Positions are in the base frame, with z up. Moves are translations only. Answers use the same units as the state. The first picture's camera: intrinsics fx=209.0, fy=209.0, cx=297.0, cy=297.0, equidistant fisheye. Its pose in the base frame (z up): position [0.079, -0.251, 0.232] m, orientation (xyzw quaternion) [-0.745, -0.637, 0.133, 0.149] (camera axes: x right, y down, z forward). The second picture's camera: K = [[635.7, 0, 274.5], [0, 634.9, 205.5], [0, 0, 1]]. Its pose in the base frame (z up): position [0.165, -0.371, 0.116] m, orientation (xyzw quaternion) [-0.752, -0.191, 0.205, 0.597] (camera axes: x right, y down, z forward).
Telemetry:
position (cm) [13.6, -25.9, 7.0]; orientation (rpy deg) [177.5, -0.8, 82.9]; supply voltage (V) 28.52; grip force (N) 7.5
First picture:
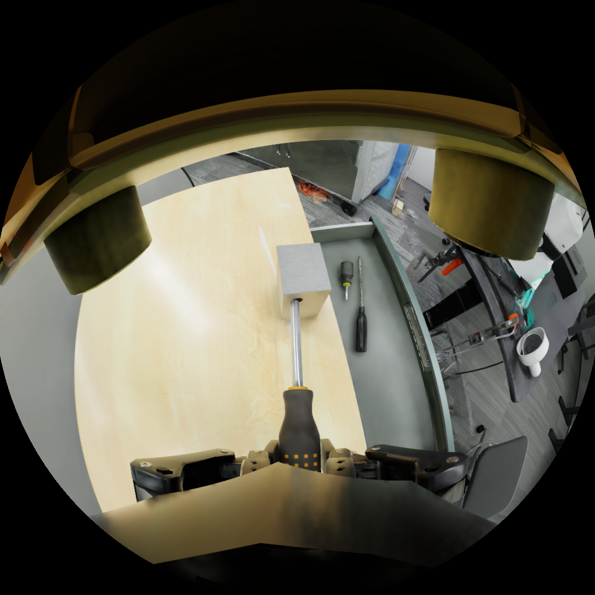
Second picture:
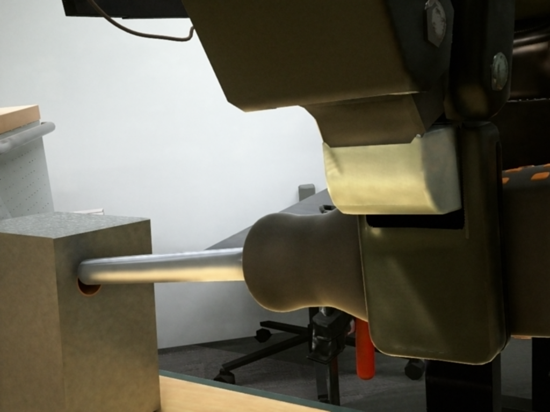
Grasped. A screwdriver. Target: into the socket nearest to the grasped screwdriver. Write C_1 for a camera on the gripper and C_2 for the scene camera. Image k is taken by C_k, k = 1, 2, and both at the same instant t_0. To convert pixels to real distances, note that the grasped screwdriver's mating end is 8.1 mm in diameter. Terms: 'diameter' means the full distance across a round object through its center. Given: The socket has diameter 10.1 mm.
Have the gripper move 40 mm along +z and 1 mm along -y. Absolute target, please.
[13.6, -26.0, 11.0]
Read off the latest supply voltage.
28.52 V
